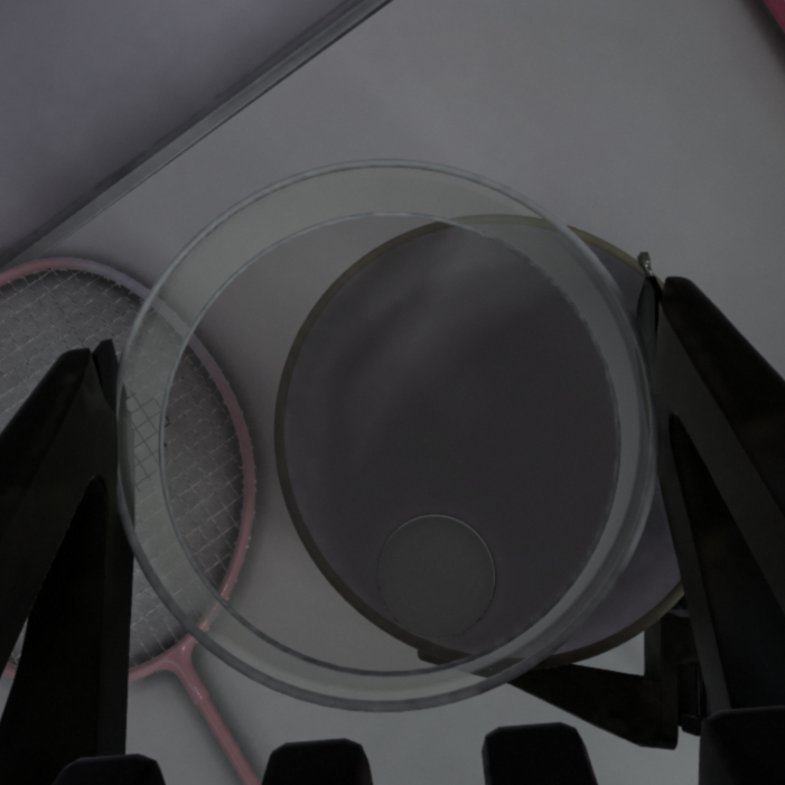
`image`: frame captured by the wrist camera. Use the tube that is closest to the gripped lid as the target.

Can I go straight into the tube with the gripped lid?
Not yet. Swing the gripped lid's tail end 2.7° right and 2.5° up in the image, pivoting on its bottom. Shift the gripped lid 16.3 mm right and 2.4 mm up in the image. Then push it straight in.

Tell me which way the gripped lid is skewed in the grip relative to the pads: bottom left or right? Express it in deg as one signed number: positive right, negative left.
0.1
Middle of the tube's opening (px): (501, 422)
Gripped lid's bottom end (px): (384, 427)
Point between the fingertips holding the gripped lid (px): (370, 350)
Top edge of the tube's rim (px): (490, 220)
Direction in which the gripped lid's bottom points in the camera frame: [0.11, 0.31, 0.95]

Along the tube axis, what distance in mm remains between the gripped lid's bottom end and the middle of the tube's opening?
Can't tell exactly from nearly end-on: roughly 2 to 17 mm. A side view would help.
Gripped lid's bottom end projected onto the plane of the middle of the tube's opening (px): (386, 440)
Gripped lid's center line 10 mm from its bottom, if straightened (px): (381, 411)
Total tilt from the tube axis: 3.7°
